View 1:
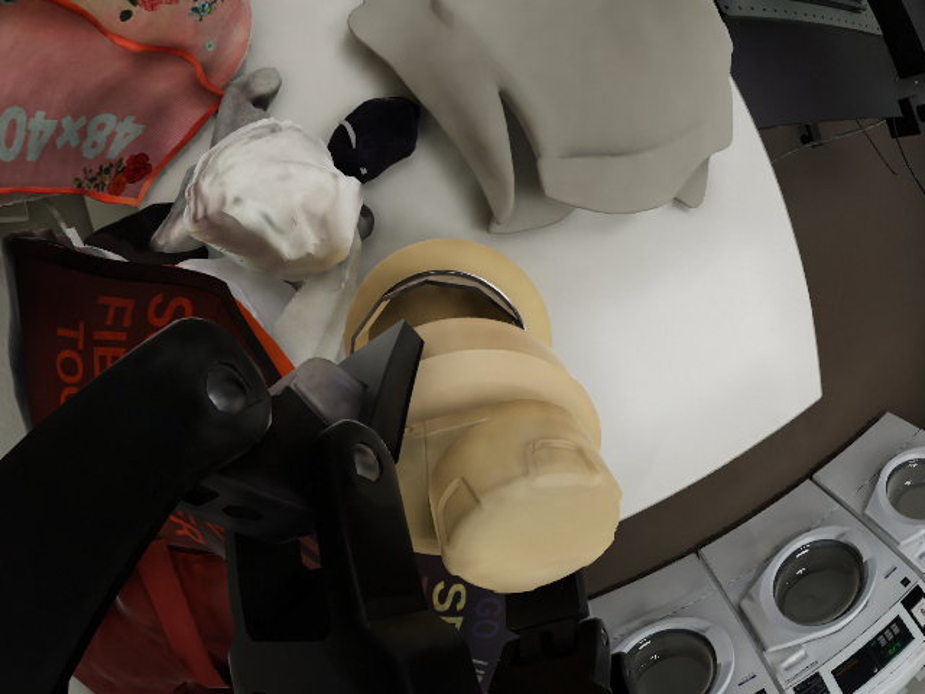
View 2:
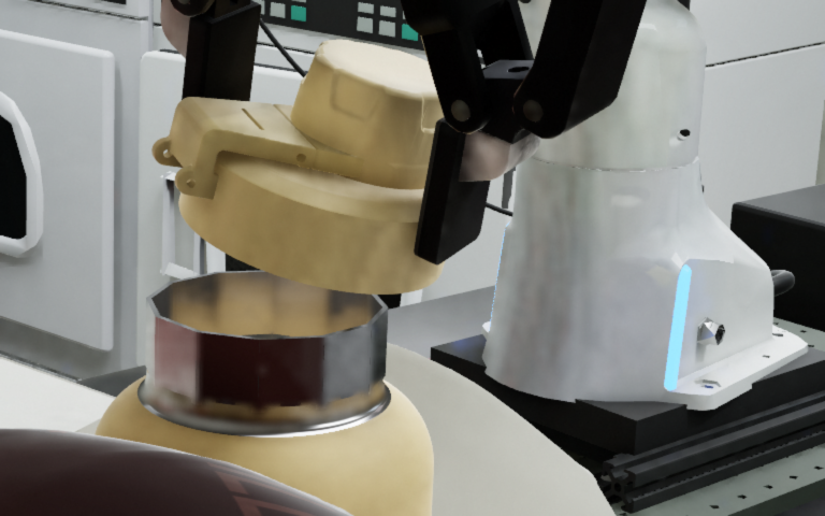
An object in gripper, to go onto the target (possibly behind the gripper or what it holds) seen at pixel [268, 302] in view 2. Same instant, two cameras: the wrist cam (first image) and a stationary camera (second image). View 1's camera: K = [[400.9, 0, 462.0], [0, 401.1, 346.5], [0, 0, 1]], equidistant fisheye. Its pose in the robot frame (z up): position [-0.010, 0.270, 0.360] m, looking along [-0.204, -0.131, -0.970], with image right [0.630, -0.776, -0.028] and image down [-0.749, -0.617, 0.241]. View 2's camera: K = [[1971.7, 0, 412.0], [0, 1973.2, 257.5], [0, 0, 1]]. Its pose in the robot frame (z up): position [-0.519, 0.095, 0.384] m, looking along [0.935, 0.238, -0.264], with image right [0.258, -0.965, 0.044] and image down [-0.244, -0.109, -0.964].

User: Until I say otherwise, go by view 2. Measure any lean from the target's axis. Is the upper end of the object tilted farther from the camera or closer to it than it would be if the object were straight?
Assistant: closer
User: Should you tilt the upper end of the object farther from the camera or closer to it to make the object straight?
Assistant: farther
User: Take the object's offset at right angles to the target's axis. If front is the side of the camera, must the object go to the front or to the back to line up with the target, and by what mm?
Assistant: To the back, 6 mm.
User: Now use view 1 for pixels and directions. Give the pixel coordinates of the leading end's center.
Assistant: (460, 429)
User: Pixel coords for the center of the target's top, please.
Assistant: (439, 375)
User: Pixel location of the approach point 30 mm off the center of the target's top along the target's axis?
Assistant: (429, 411)
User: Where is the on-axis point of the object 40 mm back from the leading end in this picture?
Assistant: (486, 537)
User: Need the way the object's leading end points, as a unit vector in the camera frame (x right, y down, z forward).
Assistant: [-0.14, -0.41, 0.90]
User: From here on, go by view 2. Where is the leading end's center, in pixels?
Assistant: (311, 234)
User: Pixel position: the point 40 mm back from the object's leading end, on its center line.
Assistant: (351, 89)
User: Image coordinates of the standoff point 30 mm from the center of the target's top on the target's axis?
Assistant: (271, 191)
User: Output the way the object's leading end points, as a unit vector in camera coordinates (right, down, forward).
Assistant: [-0.27, 0.90, 0.35]
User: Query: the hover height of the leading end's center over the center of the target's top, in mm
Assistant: 20 mm
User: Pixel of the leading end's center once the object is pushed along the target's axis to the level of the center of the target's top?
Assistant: (308, 310)
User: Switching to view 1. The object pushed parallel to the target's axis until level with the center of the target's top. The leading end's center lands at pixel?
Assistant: (462, 403)
